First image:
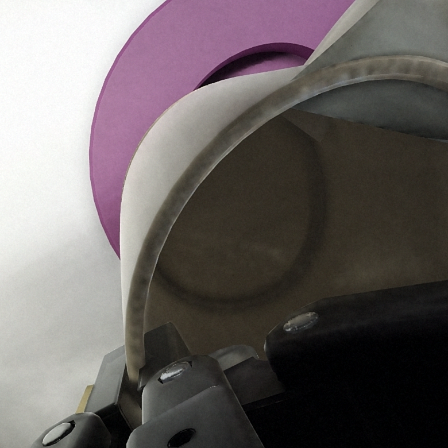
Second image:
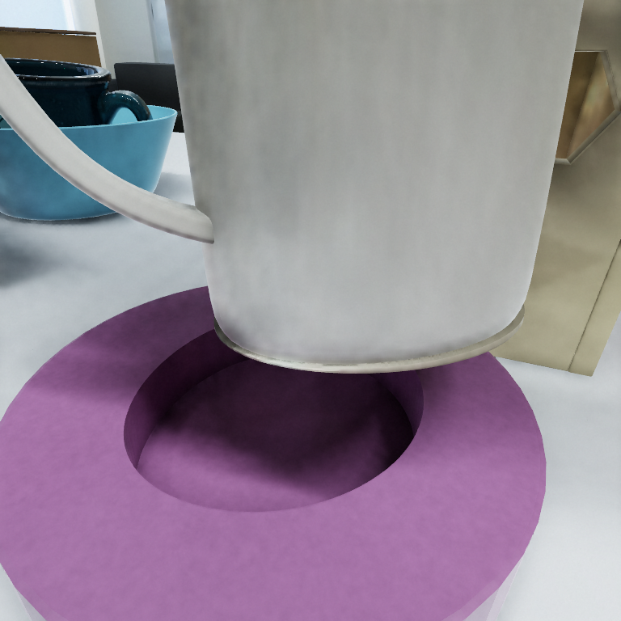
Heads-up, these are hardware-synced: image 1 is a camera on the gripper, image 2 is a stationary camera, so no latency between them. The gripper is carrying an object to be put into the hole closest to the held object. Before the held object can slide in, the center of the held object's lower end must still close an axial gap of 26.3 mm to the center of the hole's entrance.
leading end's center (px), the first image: (232, 205)
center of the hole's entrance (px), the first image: (273, 162)
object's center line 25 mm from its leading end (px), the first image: (250, 222)
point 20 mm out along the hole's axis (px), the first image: (282, 163)
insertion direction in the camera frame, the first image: [0.03, -0.21, 0.98]
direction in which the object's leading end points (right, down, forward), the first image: [-0.11, -0.32, 0.94]
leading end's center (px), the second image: (362, 304)
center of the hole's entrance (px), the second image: (276, 384)
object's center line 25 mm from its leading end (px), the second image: (363, 209)
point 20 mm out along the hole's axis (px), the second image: (275, 326)
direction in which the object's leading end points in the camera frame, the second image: [0.02, 0.94, 0.33]
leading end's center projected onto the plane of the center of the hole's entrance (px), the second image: (354, 382)
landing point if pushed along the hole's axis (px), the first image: (225, 199)
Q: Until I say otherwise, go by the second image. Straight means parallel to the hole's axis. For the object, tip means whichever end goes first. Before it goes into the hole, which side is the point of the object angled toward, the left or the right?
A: It's angled toward the right.
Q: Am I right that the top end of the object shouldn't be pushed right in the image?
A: No
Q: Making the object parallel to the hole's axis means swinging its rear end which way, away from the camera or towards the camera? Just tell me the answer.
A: towards
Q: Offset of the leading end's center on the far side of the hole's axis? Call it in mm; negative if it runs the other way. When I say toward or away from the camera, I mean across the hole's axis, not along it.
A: +2.8
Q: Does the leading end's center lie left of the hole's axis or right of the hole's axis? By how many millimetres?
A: 23.0 mm right
